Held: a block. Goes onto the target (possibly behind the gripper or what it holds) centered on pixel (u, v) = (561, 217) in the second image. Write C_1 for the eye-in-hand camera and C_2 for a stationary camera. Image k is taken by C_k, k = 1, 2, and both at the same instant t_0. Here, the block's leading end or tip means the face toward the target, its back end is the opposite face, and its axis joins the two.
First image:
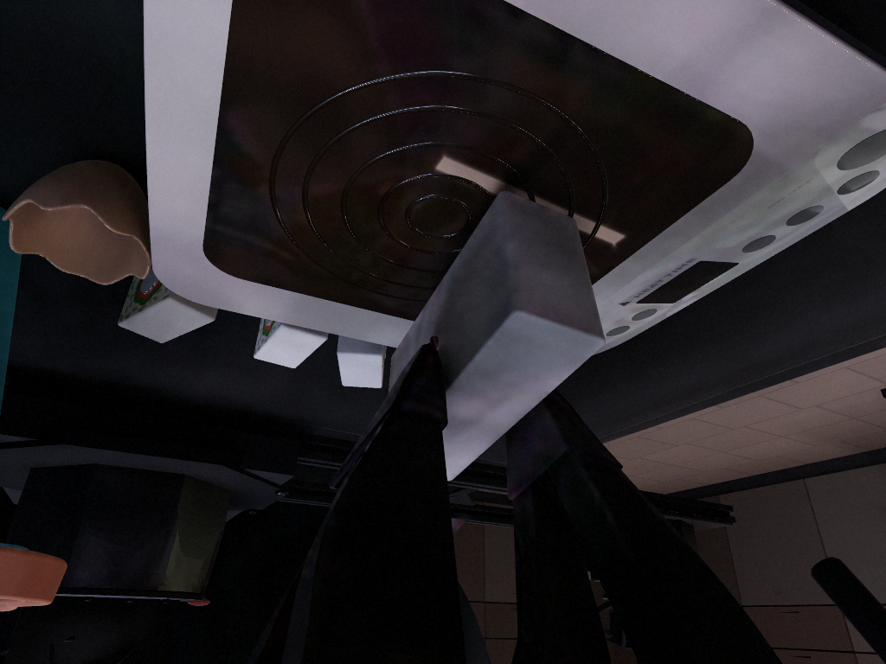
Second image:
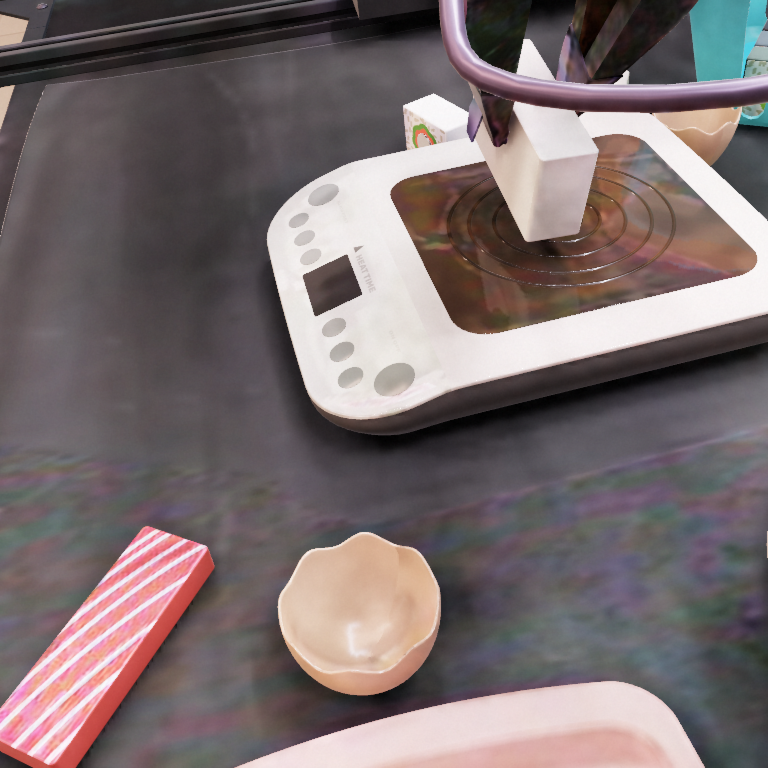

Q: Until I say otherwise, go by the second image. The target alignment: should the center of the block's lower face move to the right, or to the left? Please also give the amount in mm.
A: Right, 15 mm
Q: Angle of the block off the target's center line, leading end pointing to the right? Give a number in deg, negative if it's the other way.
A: -8
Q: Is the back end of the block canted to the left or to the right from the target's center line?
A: Right
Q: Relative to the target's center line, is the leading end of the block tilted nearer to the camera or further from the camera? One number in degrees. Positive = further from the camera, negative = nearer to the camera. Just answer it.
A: +9
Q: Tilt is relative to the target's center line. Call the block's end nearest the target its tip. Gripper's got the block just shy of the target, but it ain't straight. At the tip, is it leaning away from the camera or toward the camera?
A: Away
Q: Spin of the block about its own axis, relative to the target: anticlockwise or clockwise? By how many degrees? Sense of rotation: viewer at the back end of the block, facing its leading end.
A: 0°
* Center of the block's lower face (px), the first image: [471, 298]
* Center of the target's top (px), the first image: [432, 219]
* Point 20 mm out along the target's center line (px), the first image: [430, 282]
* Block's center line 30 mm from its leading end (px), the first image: [475, 391]
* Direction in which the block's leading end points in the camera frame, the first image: [0.00, -0.77, 0.64]
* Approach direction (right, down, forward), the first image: [0.02, -0.88, 0.47]
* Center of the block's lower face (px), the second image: [521, 178]
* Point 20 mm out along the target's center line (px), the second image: [562, 171]
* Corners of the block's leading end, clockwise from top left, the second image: [468, 127], [517, 120], [580, 234], [525, 243]
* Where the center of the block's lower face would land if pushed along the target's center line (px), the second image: [521, 217]
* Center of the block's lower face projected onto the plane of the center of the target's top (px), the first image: [471, 245]
